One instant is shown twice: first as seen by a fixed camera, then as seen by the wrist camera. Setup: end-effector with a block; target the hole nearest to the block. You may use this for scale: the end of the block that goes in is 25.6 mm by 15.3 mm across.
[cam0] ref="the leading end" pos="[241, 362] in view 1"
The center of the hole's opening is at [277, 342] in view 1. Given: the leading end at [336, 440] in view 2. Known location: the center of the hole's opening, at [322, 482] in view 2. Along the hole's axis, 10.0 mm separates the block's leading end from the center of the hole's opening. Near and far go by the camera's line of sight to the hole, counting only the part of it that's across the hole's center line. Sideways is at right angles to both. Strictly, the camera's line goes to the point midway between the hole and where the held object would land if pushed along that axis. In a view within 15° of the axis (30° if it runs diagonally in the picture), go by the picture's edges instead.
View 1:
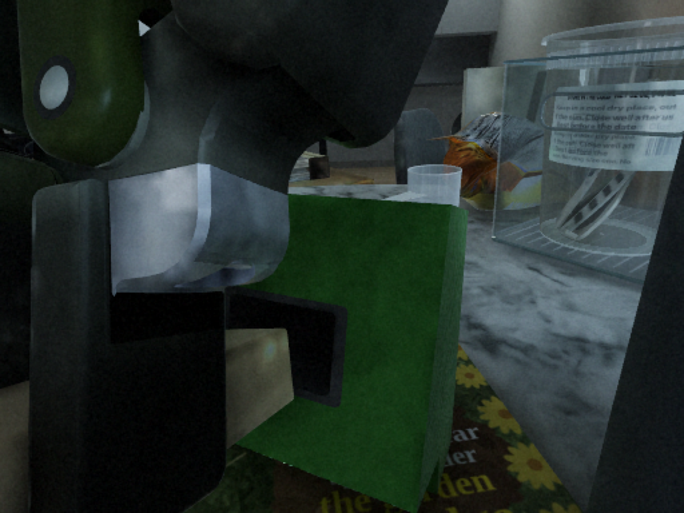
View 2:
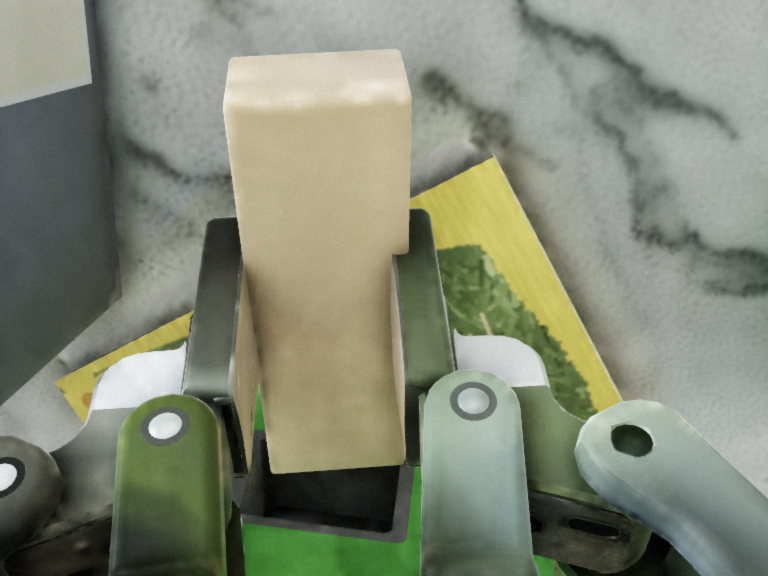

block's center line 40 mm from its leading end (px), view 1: [54, 450]
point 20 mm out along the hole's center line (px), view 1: [218, 368]
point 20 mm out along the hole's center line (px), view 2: [321, 411]
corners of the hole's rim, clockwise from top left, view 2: [261, 437], [402, 455], [390, 533], [236, 513]
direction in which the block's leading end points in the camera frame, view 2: [0.03, 0.78, 0.63]
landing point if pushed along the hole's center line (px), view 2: [336, 474]
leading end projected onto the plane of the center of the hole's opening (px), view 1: [268, 350]
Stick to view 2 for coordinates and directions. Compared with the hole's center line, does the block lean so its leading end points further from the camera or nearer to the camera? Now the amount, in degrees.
further, 1°
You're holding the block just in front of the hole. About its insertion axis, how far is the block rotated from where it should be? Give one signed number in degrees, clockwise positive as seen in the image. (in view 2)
-12°
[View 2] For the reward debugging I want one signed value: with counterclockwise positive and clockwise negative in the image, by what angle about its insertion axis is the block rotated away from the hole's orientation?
12°
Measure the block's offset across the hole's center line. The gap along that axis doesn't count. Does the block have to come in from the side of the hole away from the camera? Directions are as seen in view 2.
Yes
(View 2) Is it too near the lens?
No
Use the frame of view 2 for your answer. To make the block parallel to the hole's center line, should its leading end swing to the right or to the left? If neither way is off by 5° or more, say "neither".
neither
